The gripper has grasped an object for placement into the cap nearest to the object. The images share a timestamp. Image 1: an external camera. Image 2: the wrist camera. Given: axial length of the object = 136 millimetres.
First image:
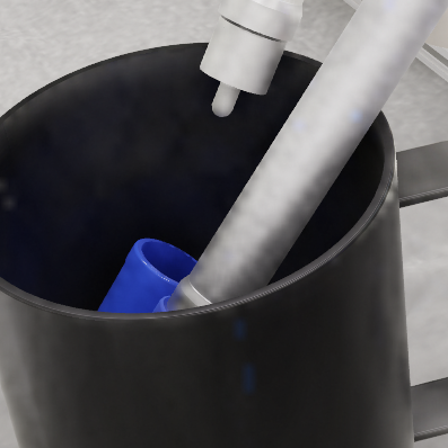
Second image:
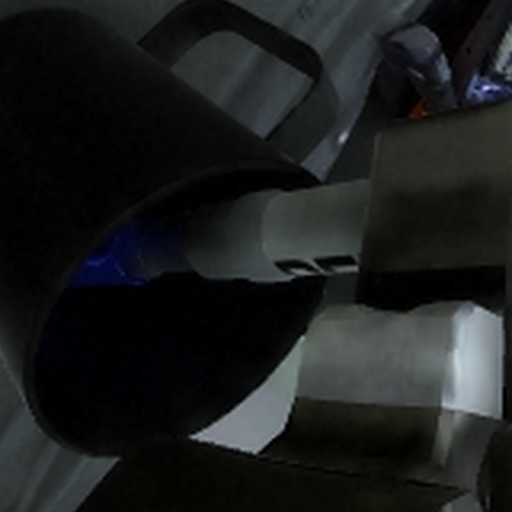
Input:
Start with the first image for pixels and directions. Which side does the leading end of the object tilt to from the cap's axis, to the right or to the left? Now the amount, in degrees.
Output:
9 deg right

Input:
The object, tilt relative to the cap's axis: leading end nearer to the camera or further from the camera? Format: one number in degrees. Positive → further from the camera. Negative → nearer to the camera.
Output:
-7

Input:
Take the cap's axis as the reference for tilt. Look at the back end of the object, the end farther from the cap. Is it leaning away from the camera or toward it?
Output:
Away
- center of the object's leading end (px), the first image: (218, 116)
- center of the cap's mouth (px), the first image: (174, 264)
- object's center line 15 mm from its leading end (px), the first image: (247, 44)
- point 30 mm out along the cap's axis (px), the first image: (249, 141)
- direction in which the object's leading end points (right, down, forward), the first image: [-0.37, 0.89, 0.28]
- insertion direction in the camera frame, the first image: [-0.48, 0.78, 0.40]
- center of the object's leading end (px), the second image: (185, 243)
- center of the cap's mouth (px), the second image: (92, 225)
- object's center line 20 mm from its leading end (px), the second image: (262, 236)
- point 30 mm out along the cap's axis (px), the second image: (193, 217)
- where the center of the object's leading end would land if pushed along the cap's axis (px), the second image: (76, 249)
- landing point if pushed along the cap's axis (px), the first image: (141, 245)

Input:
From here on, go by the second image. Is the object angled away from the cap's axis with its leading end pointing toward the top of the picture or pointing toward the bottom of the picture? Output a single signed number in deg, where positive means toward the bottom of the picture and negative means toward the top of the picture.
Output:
1
